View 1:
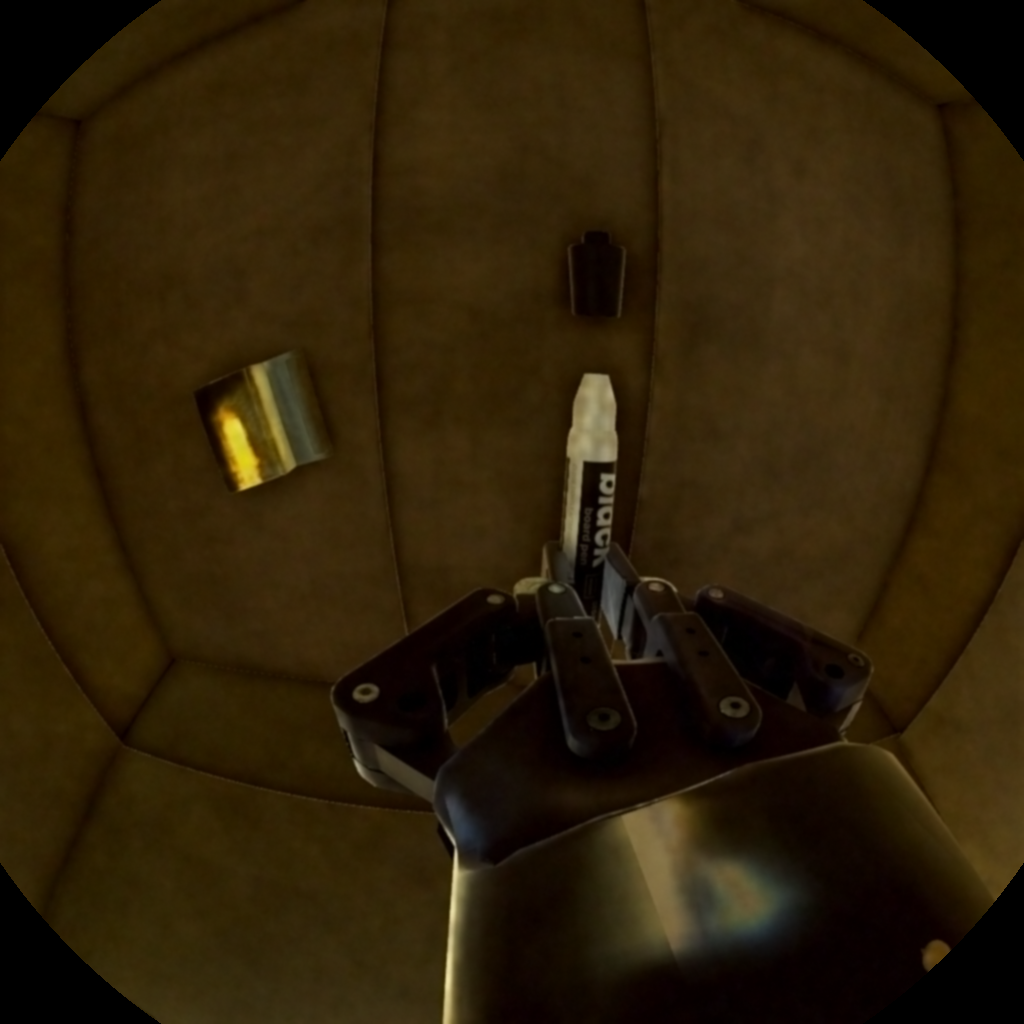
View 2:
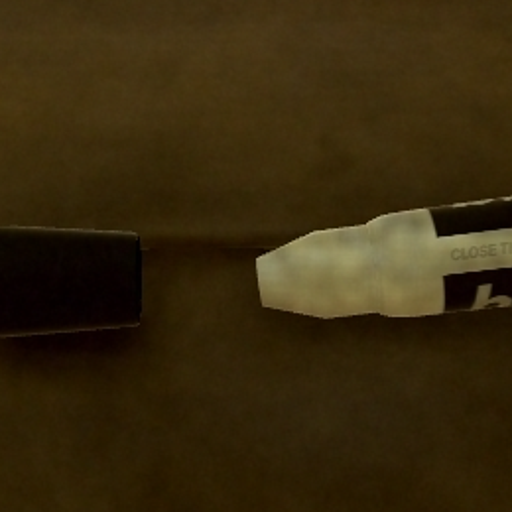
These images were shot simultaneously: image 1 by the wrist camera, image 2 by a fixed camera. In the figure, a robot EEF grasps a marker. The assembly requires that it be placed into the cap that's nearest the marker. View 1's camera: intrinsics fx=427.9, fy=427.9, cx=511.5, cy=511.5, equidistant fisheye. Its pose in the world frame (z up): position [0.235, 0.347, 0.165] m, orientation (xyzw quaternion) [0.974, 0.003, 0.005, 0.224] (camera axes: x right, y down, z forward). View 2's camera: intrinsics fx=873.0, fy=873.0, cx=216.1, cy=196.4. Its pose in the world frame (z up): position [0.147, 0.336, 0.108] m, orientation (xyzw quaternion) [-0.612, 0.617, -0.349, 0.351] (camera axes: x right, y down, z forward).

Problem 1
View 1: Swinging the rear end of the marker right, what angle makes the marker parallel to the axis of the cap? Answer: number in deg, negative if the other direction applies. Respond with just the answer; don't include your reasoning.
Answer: 0.3
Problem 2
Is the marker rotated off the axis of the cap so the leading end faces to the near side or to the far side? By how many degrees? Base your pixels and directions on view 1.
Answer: far side, 9.6°
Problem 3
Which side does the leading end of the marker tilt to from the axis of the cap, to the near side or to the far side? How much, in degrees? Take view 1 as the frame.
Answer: far side, 9.6°
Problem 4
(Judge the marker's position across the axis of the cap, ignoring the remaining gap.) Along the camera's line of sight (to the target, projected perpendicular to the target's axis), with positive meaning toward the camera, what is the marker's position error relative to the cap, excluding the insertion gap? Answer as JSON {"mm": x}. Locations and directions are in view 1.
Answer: {"mm": -1.9}
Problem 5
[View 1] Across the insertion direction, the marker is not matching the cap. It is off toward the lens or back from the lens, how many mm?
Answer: Back from the lens, 1.9 mm.
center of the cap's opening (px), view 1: (596, 315)
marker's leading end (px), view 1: (596, 374)
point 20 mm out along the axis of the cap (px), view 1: (594, 374)
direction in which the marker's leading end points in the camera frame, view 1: [0.03, -0.96, -0.29]
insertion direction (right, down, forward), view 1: [-0.01, -0.90, -0.44]
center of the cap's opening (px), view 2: (137, 279)
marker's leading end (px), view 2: (259, 282)
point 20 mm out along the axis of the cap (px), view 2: (259, 277)
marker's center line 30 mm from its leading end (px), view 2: (442, 259)
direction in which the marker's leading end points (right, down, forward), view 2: [-0.99, 0.13, 0.10]
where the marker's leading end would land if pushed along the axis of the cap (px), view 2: (138, 284)
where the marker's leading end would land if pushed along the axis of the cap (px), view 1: (598, 315)
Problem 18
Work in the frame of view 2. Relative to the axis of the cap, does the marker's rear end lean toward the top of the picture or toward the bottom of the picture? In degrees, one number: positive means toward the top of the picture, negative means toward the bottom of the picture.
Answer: 6.2
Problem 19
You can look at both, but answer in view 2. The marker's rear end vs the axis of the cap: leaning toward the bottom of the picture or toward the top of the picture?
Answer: up
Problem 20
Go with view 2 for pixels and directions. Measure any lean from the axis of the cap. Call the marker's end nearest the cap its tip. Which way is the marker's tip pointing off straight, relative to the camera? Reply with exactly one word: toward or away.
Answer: away
